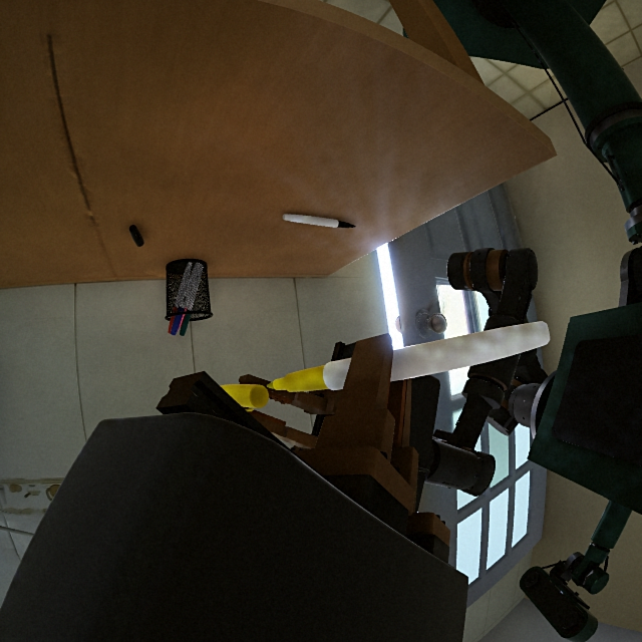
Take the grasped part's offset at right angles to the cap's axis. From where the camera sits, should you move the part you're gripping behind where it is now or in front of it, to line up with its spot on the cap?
Behind

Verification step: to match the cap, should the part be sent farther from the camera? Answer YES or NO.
YES

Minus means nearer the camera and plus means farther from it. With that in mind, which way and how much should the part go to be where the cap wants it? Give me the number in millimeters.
+11.5 mm

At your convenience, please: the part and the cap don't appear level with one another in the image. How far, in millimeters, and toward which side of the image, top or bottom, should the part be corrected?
Toward the bottom, 5.5 mm

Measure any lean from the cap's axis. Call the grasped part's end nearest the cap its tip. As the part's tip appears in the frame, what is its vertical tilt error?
Tip tilted down

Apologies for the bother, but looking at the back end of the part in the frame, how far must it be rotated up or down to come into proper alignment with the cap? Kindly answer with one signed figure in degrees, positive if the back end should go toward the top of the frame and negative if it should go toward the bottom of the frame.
-7°

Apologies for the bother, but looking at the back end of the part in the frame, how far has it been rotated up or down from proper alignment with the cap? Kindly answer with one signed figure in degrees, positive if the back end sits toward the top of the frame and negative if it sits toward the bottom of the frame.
+7°

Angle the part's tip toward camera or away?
away

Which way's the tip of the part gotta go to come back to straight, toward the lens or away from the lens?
Away

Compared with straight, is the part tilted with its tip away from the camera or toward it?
It's tilted with its tip toward the camera.
